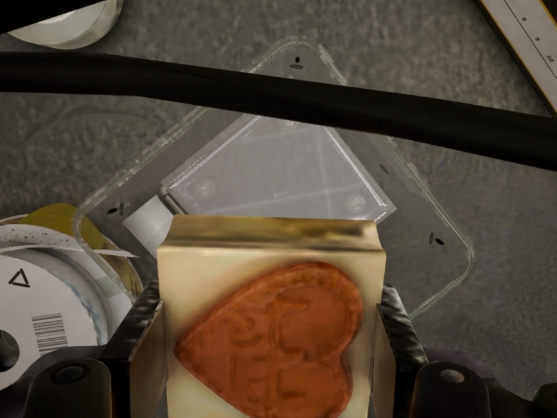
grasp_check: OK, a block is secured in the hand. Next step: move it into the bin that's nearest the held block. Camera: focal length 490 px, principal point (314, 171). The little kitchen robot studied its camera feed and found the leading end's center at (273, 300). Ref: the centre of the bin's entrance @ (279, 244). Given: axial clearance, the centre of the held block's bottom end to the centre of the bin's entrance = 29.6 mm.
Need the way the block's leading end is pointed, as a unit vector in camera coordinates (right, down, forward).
[-0.04, -0.36, 0.93]
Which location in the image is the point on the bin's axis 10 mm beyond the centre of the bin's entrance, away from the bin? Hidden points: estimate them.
(279, 254)
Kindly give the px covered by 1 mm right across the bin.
3.0
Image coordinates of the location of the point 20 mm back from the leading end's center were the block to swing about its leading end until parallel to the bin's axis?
(271, 336)
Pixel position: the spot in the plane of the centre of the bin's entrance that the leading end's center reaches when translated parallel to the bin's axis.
(275, 263)
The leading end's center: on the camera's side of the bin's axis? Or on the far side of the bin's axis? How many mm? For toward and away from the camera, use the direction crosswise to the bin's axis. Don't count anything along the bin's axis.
far side, 6.7 mm
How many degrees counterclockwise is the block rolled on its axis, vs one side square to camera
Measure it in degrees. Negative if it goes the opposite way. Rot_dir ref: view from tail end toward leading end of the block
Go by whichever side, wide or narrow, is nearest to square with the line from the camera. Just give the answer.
2
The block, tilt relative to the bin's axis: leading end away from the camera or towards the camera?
towards
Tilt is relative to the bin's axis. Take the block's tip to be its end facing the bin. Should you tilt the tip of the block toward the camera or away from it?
away
